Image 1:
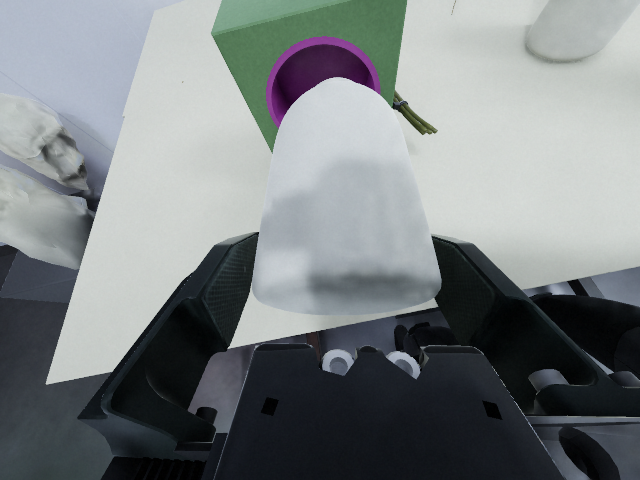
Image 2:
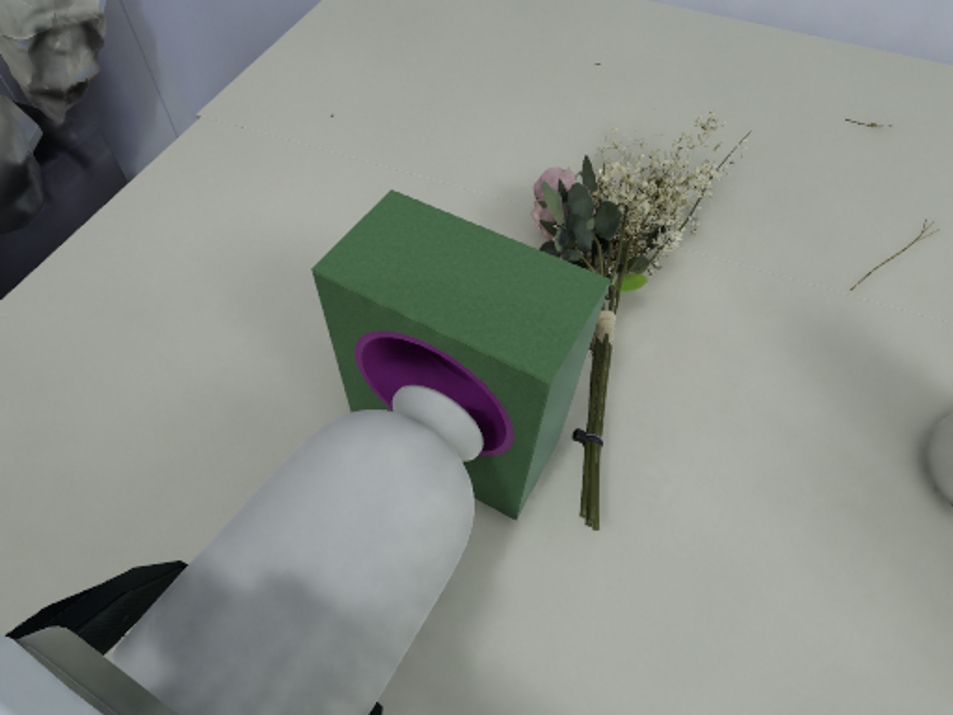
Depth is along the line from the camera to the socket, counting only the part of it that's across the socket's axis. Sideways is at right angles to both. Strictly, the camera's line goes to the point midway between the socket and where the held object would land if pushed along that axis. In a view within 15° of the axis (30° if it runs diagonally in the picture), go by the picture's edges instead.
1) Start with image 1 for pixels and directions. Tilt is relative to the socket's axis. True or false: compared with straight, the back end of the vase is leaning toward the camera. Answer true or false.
true
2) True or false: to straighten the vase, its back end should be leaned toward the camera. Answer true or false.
false
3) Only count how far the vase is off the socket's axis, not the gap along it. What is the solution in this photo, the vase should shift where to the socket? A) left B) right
A
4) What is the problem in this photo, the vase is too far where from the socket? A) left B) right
B
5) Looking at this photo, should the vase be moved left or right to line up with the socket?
It should be moved left.
